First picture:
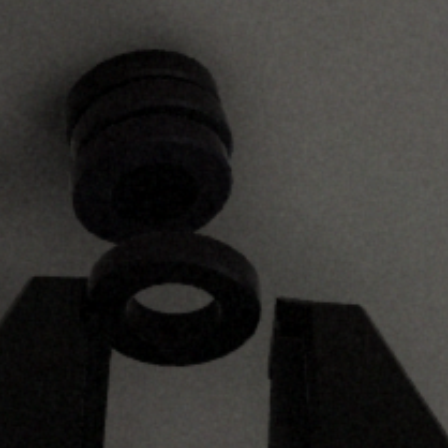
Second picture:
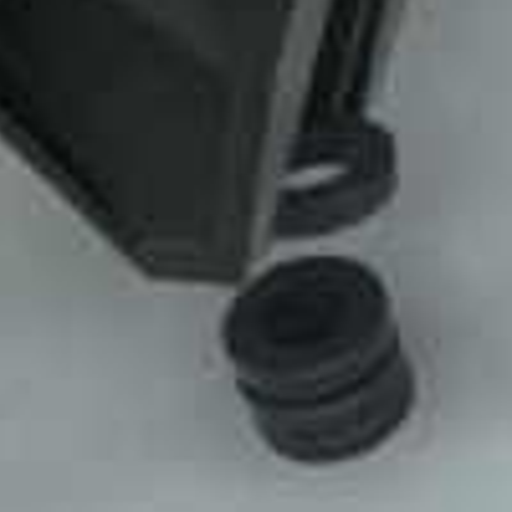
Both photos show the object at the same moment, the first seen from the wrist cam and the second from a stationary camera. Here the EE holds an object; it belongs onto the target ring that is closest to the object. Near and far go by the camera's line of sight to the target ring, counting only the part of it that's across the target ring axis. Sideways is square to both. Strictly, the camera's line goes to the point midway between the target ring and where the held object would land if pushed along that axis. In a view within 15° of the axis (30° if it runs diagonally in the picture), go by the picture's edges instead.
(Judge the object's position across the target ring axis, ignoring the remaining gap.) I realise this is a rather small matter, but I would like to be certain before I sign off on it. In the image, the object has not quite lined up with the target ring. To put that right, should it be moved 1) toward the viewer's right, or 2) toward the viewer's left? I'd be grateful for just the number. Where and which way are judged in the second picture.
2
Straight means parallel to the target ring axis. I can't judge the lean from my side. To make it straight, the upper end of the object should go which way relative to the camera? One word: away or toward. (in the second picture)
toward
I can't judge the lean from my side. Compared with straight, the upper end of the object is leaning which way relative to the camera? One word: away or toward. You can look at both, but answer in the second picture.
away
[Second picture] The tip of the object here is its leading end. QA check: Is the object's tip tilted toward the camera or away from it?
The tip is tilted 10° toward the camera.
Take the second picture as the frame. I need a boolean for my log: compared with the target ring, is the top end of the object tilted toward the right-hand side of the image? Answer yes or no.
yes
